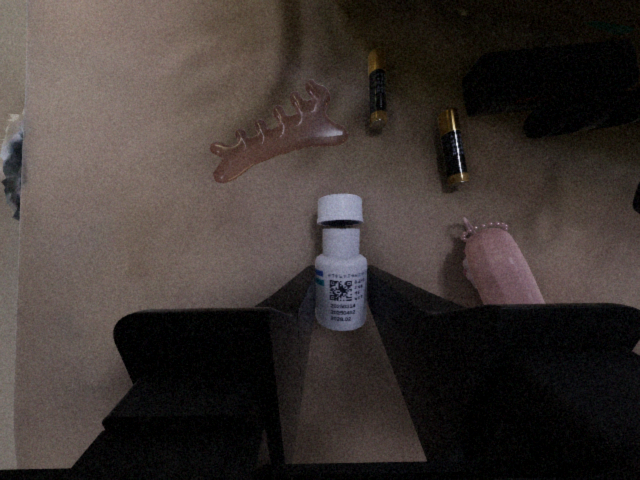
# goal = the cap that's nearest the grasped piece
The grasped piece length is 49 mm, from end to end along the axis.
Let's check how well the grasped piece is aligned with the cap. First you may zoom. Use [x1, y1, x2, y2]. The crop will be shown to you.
[270, 200, 450, 380]
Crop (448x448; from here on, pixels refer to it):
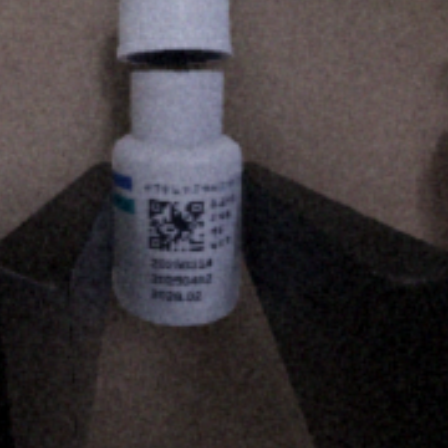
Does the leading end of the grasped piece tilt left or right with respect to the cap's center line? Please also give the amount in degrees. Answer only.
Right, 1 degree
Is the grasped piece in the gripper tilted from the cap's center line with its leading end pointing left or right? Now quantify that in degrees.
Right, 1 degree
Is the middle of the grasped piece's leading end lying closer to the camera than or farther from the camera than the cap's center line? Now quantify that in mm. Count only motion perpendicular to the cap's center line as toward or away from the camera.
Unclear from this view: somewhere between 16 mm closer and 1 mm farther. I'd look again from closer, or from another side.
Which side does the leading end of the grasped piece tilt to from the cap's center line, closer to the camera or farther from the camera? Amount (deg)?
Closer, 8 degrees
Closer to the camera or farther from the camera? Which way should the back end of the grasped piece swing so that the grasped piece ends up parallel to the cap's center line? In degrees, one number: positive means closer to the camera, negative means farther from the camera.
8
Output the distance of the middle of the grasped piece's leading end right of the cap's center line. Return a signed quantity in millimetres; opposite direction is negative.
0
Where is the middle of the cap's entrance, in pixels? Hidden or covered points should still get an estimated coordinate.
(174, 57)
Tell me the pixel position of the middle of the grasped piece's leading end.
(176, 72)
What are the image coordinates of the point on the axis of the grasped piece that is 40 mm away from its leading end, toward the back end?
(175, 258)
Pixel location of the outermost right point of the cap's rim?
(223, 56)
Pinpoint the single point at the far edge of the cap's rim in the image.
(174, 64)
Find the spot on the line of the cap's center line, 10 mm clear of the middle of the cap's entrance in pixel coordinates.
(175, 103)
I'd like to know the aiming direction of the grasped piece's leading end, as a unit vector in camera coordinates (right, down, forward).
[-0.01, -1.00, -0.08]
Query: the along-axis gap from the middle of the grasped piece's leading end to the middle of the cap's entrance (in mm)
4 mm
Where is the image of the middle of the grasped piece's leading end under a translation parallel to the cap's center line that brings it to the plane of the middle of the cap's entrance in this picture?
(176, 54)
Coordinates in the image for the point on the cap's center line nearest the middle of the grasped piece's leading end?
(174, 74)
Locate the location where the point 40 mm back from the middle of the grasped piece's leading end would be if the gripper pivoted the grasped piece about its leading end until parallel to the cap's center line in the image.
(180, 267)
